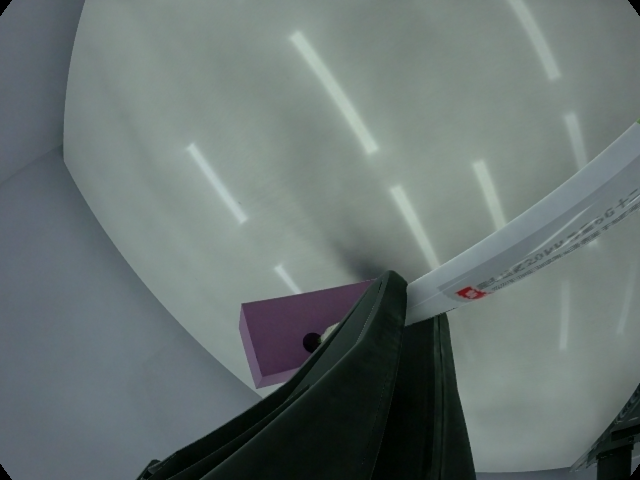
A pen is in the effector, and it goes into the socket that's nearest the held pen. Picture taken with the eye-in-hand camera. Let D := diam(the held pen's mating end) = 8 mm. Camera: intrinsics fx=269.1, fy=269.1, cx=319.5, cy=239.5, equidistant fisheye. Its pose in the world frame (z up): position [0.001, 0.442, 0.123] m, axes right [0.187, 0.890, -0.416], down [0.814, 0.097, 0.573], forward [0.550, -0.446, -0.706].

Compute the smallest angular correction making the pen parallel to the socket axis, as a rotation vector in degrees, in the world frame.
[-4, -7, 11]

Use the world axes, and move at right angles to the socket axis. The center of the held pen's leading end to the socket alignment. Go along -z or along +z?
+z

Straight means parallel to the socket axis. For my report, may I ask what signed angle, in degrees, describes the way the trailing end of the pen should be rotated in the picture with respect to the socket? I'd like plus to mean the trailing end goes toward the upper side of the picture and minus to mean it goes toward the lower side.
+12°

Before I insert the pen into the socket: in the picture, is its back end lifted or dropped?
Dropped

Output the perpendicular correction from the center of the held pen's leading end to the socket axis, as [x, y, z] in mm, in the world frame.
[-0.8, -1.3, 1.9]

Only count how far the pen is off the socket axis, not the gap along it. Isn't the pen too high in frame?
Yes

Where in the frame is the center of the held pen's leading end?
(318,341)

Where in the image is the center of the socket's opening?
(313,342)

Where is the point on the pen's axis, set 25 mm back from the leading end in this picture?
(344,331)

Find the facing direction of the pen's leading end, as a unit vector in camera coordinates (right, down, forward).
[-0.39, 0.46, 0.80]

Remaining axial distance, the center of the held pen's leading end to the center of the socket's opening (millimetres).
0.6 mm

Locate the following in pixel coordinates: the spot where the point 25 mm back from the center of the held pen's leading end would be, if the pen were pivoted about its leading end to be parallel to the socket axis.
(337,318)

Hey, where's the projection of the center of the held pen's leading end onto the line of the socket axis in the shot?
(314,342)

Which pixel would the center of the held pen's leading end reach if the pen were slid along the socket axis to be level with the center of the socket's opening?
(318,341)
